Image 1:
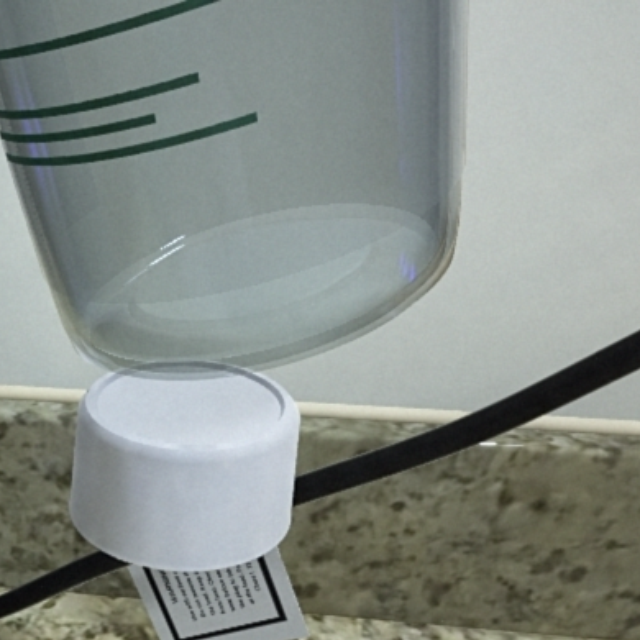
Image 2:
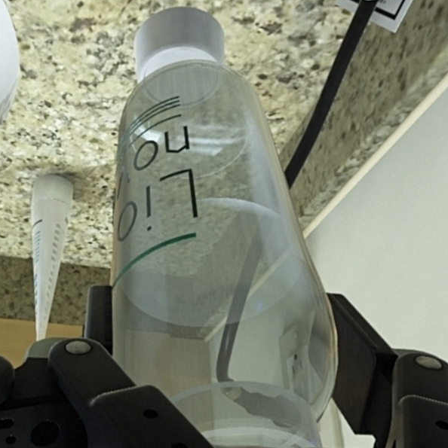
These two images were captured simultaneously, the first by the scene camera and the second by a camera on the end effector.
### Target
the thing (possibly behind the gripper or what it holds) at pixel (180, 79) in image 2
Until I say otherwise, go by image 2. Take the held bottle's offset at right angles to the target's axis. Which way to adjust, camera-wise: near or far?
Near.

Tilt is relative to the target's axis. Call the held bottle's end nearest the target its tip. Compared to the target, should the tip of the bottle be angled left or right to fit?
Right.

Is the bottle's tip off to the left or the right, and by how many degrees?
The left, 2.3°

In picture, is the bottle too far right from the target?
Yes

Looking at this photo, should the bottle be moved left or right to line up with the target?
It should be moved left.

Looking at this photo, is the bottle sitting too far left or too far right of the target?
It's sitting too far right.

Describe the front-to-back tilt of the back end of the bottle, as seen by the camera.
Leaning toward the camera
